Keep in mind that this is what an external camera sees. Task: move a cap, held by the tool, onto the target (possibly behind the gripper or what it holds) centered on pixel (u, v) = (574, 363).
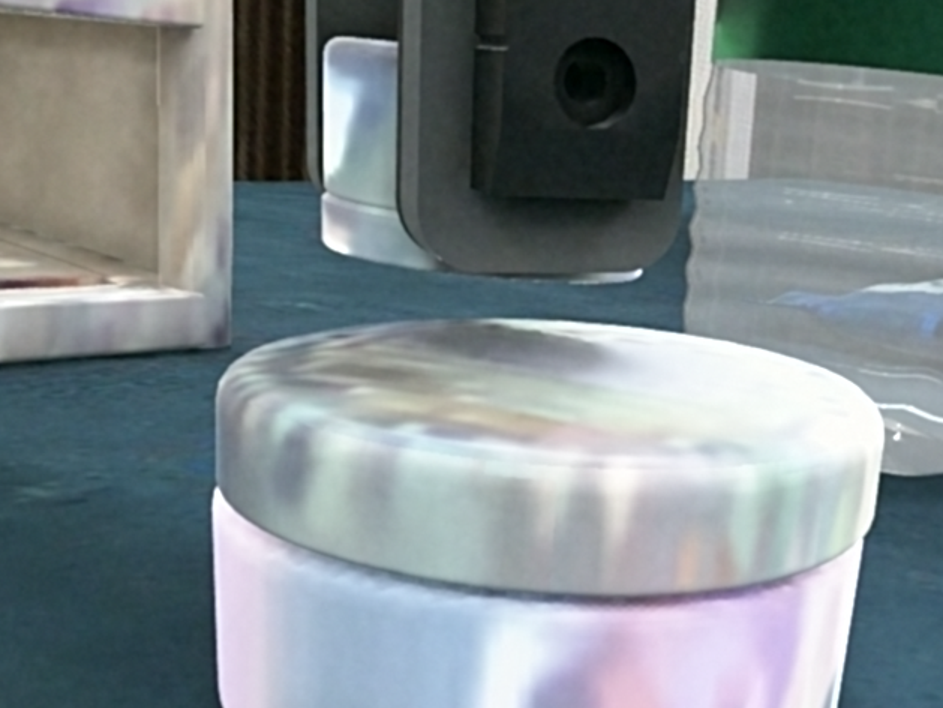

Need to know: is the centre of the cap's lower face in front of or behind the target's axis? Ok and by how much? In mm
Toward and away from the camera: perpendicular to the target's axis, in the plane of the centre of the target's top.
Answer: behind, 5.8 mm
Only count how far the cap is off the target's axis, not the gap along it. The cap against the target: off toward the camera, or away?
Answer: away
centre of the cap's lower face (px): [485, 262]
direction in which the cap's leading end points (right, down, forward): [-0.09, 0.96, 0.25]
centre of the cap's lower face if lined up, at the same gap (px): [579, 278]
